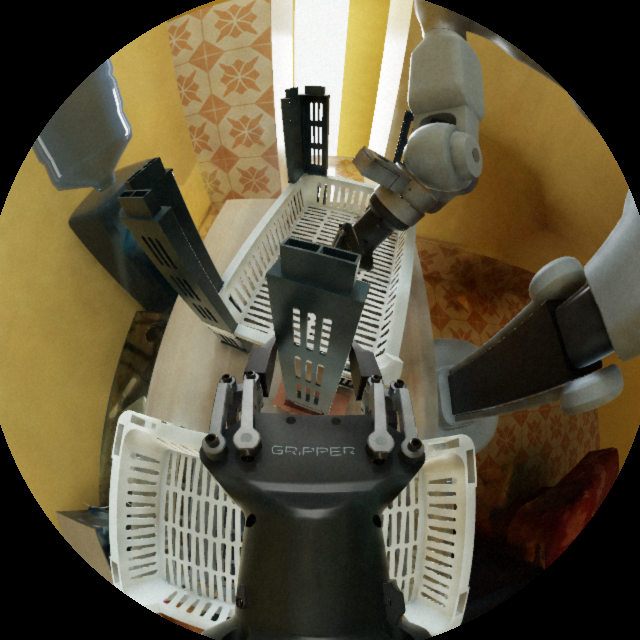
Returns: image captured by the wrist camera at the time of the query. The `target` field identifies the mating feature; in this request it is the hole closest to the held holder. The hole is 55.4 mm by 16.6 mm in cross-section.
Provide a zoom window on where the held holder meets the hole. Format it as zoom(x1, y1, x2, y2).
zoom(220, 310, 350, 440)
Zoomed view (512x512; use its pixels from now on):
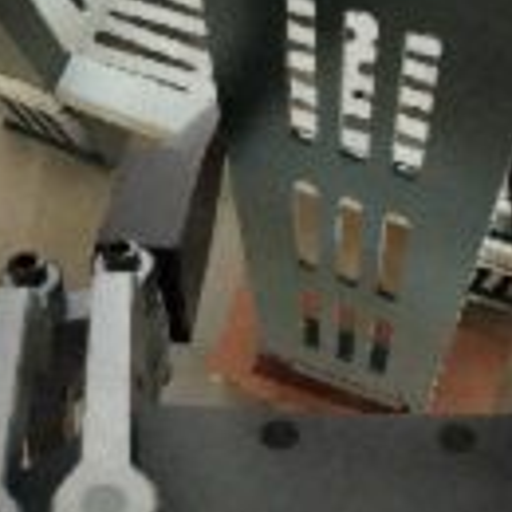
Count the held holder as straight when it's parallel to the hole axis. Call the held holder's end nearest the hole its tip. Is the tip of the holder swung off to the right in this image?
No.
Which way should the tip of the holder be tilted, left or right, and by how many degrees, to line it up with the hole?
Right, 2 degrees
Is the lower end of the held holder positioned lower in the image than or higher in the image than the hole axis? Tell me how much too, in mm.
0 mm
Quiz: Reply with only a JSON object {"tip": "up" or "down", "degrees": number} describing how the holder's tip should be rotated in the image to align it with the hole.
{"tip": "up", "degrees": 12}
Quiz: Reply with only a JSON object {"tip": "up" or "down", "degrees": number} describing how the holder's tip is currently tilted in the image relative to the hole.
{"tip": "down", "degrees": 12}
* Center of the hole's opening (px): (336, 378)
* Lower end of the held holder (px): (350, 377)
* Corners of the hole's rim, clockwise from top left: (268, 328), (423, 381), (407, 427), (250, 373)
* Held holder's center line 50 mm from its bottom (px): (353, 324)
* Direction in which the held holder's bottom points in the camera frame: [-0.06, 0.63, 0.78]
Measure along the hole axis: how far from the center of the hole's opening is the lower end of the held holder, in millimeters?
Unclear when looking along the axis: probably 0 to 26 mm. A side view would settle it.
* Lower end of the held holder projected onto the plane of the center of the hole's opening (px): (350, 379)
